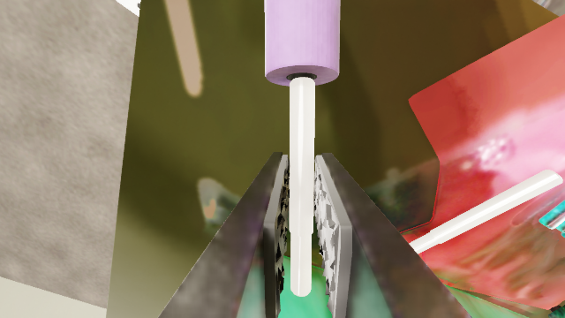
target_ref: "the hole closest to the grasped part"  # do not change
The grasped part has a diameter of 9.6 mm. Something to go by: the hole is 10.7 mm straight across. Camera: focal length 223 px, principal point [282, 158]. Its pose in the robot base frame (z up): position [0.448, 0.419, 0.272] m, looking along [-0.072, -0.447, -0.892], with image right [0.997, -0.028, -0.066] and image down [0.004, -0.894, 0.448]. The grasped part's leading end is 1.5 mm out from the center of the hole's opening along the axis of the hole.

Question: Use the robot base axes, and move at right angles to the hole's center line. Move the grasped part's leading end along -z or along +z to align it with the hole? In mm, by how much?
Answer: -z, 1.6 mm
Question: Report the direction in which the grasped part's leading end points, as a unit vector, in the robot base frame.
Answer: [0.00, 0.92, -0.38]
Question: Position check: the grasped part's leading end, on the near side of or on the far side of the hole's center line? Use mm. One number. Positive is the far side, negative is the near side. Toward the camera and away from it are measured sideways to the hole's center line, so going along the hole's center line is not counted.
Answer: -1.7
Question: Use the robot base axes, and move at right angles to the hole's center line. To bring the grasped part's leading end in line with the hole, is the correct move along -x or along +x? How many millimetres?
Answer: -x, 0.3 mm
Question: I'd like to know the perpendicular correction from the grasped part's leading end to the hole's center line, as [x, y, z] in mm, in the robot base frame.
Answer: [-0.3, -0.7, -1.6]
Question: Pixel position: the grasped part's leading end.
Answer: [302, 80]
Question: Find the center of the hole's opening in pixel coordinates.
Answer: [301, 77]
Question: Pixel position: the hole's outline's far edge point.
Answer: [301, 81]
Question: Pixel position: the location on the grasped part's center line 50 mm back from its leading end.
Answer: [301, 209]
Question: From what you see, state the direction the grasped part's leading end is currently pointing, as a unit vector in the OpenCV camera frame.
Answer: [0.00, -1.00, -0.07]
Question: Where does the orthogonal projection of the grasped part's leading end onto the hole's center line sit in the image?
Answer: [301, 81]
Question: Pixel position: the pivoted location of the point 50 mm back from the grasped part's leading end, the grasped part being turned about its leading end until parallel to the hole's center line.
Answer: [301, 209]
